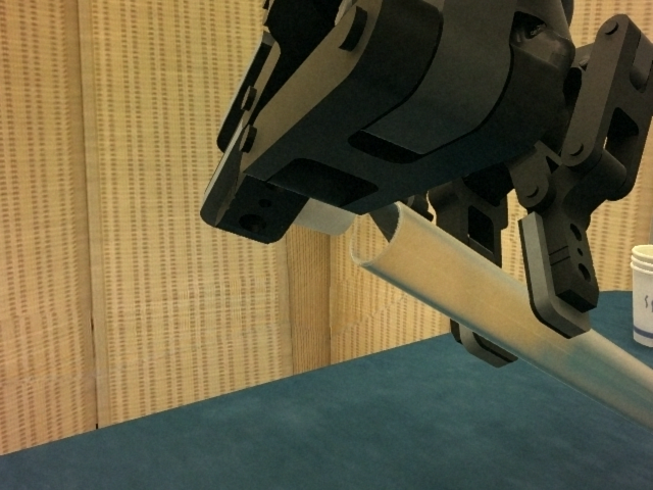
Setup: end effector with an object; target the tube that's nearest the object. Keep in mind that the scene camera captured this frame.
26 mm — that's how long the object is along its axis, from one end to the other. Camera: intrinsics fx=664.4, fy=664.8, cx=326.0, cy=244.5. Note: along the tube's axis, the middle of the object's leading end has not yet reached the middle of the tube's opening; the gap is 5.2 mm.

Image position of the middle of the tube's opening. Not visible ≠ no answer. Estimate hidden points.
(373, 230)

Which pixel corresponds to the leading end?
(347, 212)

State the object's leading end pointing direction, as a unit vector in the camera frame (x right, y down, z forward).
[0.86, 0.36, 0.37]

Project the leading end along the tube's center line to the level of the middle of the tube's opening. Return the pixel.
(360, 220)

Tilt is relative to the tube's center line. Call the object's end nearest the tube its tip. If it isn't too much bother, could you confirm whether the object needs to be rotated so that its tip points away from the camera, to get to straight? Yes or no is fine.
Yes

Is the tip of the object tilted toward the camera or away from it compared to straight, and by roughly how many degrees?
Toward the camera, 6°

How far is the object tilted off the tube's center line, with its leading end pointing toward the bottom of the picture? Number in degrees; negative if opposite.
-7

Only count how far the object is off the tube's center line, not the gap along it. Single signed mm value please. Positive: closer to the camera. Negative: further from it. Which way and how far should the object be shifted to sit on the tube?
8.9

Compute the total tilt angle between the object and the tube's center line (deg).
10 deg
